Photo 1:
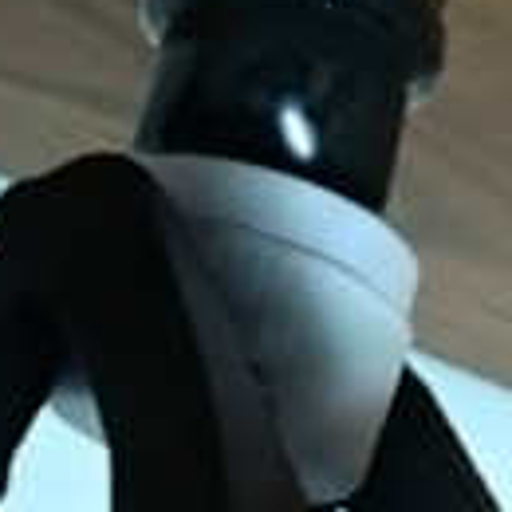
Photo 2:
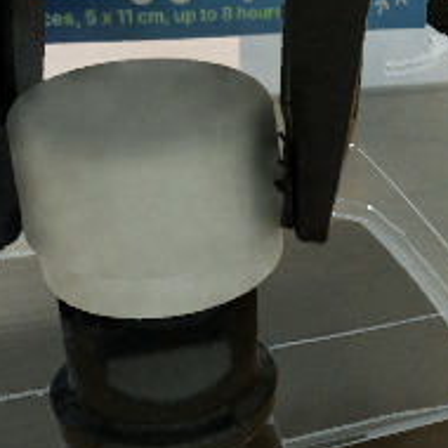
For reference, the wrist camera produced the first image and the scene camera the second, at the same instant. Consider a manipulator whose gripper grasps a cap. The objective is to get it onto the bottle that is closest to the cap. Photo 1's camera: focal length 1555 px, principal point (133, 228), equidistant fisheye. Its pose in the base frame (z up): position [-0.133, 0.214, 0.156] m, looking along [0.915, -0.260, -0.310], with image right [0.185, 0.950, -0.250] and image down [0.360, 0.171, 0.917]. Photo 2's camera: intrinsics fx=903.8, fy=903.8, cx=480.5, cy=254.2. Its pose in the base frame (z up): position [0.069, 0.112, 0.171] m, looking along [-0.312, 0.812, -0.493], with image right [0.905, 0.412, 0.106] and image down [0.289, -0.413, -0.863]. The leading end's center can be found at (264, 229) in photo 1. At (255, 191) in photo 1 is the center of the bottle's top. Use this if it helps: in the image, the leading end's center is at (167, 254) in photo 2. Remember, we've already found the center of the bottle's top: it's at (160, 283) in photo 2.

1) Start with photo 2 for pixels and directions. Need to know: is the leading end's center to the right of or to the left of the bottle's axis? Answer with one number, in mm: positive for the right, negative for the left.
1.1
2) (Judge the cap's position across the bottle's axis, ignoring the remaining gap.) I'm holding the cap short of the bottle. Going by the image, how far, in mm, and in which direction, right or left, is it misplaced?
1.1 mm, right
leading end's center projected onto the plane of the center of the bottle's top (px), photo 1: (272, 194)
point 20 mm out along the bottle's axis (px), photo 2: (148, 138)
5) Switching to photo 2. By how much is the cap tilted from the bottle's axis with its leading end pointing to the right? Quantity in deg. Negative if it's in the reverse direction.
3.8
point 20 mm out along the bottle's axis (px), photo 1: (203, 399)
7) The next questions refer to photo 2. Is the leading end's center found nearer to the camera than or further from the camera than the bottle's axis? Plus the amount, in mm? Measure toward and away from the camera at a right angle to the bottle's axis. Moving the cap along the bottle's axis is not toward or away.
further, 1.2 mm
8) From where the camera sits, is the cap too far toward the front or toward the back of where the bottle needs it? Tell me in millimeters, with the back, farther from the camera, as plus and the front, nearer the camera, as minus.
+1.2 mm
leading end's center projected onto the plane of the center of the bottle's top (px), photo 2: (169, 277)
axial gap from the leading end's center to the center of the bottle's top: 3.5 mm
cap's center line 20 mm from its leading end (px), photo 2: (144, 107)
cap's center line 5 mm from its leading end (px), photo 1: (248, 280)
